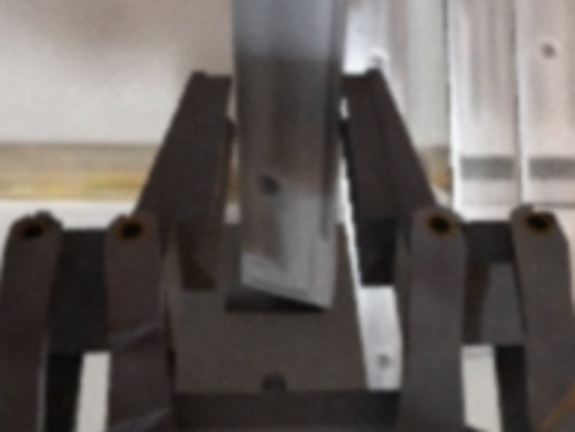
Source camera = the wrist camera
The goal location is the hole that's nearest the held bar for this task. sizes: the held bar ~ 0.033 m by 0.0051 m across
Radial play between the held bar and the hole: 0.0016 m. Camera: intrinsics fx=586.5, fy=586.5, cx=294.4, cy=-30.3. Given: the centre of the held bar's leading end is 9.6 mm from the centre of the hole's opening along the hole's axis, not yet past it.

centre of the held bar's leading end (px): (287, 290)
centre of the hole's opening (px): (274, 303)
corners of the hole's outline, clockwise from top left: (225, 293), (322, 292), (324, 313), (223, 314)
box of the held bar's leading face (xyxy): [241, 272, 334, 308]
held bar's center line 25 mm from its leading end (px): (287, 237)
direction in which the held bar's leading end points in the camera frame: [-0.01, 0.93, 0.38]
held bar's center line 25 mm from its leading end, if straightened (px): (289, 238)
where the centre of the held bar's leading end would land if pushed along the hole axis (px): (286, 308)
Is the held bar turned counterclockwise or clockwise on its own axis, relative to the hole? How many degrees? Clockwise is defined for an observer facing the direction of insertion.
18 degrees clockwise
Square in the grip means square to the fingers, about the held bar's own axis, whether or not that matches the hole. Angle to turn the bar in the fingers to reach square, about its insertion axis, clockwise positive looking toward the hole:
-17°
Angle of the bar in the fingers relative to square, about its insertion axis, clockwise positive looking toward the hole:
+17°
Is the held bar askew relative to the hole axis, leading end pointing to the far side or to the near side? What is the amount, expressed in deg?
1 degree to the near side
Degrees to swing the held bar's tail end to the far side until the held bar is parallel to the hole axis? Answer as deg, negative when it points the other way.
-1
